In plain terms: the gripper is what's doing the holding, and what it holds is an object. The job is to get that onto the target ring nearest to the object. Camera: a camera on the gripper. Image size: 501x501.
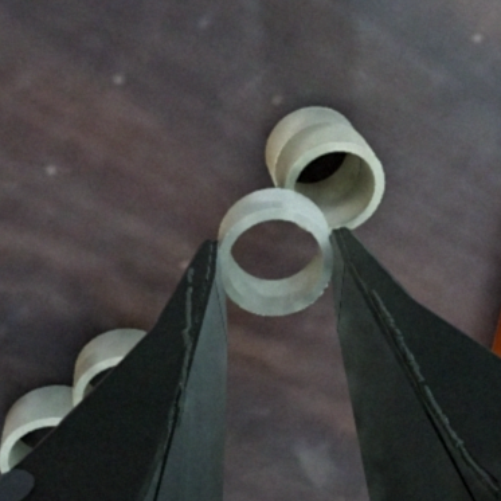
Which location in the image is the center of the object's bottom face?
[273, 239]
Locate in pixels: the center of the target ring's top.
[334, 189]
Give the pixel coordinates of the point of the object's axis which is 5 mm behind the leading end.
[274, 251]
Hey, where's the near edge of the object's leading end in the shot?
[253, 191]
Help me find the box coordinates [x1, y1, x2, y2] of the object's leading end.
[218, 187, 328, 289]
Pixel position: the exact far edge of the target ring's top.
[351, 230]
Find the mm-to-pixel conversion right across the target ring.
5.0
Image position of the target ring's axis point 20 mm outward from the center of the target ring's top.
[363, 242]
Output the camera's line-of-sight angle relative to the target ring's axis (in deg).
32°
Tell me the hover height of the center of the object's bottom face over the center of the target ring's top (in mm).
7.3 mm
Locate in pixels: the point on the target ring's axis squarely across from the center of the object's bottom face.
[344, 207]
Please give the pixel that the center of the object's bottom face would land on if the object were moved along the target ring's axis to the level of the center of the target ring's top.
[267, 220]
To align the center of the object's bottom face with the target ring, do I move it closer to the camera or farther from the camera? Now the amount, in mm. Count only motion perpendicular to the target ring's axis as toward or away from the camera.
closer, 0.1 mm
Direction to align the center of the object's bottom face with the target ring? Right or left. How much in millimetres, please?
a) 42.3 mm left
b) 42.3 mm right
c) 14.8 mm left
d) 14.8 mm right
d
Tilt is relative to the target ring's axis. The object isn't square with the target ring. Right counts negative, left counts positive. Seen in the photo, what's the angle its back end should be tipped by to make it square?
-5°
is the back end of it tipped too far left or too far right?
left
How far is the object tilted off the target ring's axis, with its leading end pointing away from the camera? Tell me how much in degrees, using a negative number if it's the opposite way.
8
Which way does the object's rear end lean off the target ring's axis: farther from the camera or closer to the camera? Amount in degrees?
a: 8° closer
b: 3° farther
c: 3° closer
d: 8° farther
a
